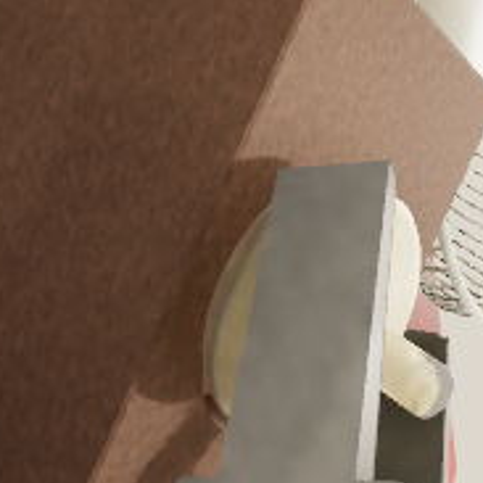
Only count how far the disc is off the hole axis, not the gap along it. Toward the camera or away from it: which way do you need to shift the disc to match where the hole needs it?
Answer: Away

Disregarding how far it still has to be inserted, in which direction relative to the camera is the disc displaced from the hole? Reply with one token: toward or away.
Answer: toward

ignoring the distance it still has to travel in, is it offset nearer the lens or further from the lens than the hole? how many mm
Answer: nearer the lens, 18.8 mm

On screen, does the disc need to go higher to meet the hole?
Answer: No

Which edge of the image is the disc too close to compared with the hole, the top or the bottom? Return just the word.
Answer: top
